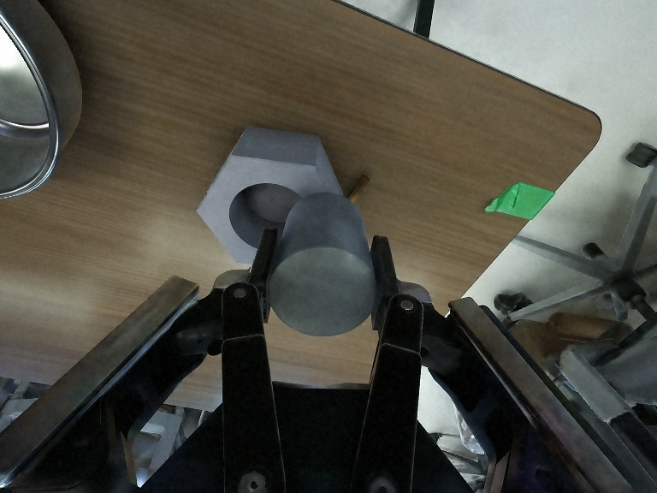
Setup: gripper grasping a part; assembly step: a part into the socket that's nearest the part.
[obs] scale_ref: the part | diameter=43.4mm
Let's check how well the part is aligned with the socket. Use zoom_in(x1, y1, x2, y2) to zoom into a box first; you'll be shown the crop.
zoom_in(180, 80, 540, 440)
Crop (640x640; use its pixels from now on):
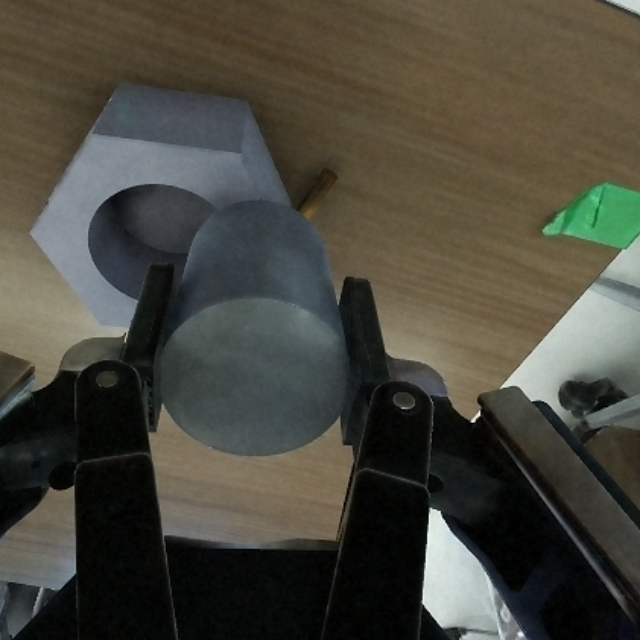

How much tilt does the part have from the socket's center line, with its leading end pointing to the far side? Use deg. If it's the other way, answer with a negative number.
+11

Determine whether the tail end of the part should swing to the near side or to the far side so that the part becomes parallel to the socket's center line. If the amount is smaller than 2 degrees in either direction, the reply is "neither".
far side

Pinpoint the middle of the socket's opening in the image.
(163, 250)

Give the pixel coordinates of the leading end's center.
(258, 265)

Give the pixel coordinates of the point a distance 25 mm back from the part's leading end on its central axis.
(256, 303)

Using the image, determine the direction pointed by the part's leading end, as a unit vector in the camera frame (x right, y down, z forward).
[0.00, -0.47, 0.88]

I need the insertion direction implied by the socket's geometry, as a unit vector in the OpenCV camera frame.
[0.01, -0.63, 0.77]

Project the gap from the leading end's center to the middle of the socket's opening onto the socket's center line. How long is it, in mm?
5.8 mm

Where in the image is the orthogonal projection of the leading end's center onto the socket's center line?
(160, 260)

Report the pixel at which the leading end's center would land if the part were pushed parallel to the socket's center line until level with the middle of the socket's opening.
(258, 255)
